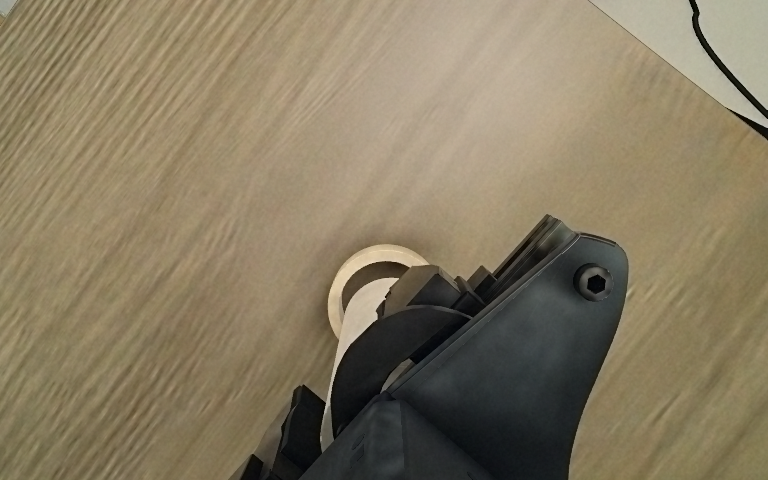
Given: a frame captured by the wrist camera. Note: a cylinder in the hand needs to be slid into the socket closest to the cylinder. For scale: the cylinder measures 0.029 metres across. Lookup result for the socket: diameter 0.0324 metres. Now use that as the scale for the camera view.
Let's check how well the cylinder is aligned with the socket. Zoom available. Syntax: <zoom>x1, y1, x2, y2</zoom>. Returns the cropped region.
<zoom>310, 190, 540, 420</zoom>
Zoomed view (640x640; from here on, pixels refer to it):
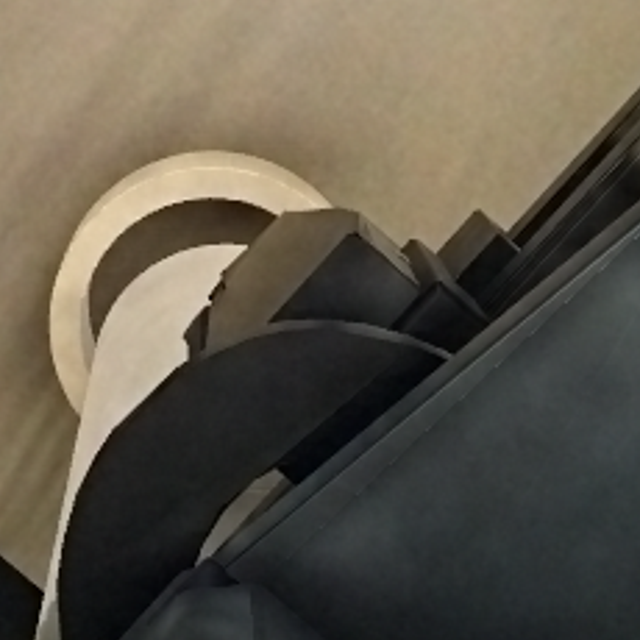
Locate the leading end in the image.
(225, 373)
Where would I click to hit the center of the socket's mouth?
(211, 327)
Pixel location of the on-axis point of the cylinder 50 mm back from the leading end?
(231, 513)
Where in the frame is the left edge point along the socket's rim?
(79, 327)
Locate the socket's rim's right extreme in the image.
(342, 327)
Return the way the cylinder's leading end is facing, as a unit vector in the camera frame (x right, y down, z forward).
[0.00, -0.13, 0.99]
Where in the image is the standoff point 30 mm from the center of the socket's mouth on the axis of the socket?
(208, 385)
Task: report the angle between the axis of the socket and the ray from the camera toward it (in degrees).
12.4°
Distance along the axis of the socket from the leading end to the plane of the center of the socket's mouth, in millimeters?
Unclear from nearly end-on: roughly 23 to 50 mm. A look from the side would help.
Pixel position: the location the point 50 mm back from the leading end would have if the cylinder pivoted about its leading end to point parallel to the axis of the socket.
(224, 511)
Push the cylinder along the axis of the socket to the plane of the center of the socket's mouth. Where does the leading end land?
(226, 311)
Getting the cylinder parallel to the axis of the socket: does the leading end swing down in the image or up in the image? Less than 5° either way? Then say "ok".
ok
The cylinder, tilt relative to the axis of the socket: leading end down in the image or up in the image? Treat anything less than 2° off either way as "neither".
neither
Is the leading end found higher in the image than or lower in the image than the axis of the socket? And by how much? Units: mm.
Higher, 2 mm
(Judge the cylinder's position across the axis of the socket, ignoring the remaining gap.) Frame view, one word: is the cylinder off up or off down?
up
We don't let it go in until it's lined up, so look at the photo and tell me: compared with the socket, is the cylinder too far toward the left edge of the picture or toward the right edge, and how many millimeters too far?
Toward the right edge, 2 mm
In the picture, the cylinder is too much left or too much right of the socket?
Too much right
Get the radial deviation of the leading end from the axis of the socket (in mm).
3 mm
